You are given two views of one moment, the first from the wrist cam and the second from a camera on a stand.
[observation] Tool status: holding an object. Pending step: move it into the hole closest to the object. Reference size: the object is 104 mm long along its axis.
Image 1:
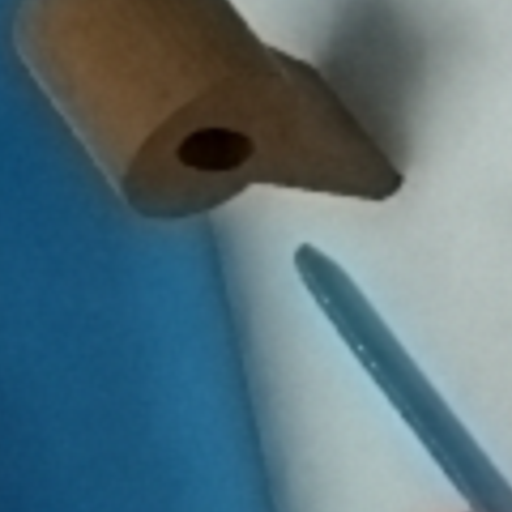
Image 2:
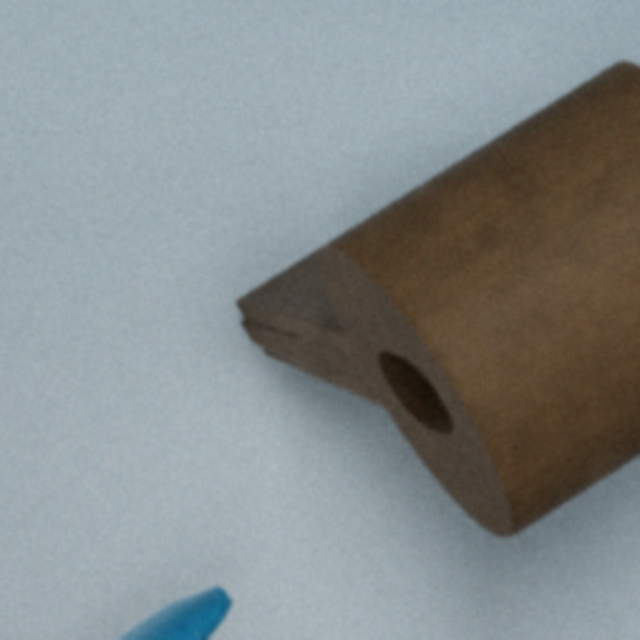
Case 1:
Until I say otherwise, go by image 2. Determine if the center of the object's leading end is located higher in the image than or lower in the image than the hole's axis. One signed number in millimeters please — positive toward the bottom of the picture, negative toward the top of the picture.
6.4

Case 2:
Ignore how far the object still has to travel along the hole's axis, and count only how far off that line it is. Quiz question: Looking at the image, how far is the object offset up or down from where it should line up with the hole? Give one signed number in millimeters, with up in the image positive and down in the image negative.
-6.4 mm

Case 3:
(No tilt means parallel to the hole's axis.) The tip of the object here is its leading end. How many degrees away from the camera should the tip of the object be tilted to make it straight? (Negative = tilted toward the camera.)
-4°

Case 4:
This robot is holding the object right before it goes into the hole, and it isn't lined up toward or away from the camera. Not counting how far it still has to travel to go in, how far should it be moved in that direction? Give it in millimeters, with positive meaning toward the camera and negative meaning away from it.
-5.5 mm
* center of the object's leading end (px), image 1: [304, 248]
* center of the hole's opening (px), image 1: [216, 150]
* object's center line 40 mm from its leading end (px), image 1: [459, 454]
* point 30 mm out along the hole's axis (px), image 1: [322, 290]
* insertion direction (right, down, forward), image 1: [-0.61, -0.74, 0.27]
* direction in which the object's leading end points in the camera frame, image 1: [-0.60, -0.72, 0.35]
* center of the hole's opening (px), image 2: [415, 392]
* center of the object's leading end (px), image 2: [223, 595]
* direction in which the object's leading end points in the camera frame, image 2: [0.79, -0.54, 0.29]
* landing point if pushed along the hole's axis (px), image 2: [462, 444]
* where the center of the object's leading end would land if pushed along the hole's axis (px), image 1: [208, 121]
